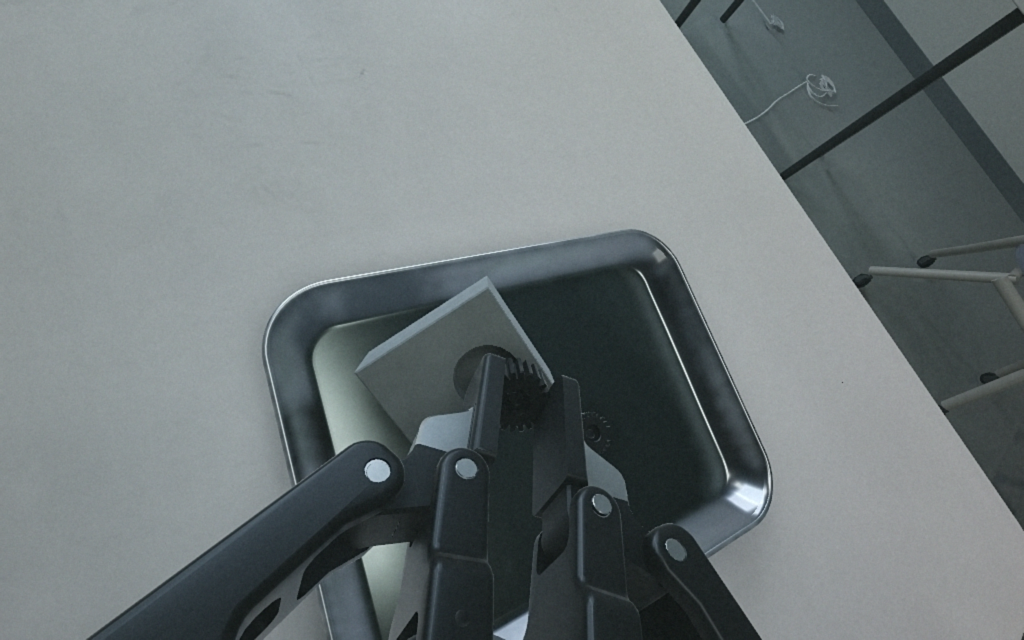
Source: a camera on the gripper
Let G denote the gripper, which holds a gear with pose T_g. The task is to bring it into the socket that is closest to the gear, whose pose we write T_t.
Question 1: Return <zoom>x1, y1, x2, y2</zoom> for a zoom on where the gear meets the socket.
<zoom>450, 230, 680, 460</zoom>
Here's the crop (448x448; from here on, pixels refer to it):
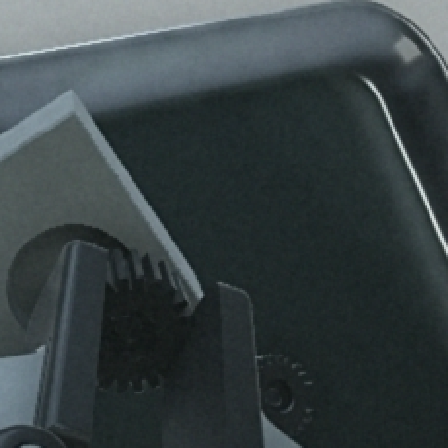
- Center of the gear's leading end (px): (124, 304)
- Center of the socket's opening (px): (73, 287)
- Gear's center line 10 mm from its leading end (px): (129, 331)
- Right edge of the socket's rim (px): (139, 279)
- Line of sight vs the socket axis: 22.6 deg
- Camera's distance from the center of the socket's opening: 15.6 cm
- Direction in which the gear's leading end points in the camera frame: [-0.08, -0.30, 0.95]
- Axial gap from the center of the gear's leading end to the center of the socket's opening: 2.9 mm
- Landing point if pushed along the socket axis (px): (123, 298)
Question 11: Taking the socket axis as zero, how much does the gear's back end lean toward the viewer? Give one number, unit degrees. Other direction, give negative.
-2.2
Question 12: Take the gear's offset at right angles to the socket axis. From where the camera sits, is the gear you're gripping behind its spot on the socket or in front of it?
Behind
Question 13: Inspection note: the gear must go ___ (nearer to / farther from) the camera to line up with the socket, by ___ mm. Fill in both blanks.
Nearer to, 3.1 mm
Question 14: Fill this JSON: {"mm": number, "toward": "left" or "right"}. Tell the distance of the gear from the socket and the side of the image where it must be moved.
{"mm": 8.6, "toward": "left"}
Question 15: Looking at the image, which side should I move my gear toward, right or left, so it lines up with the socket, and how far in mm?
Left, 8.6 mm
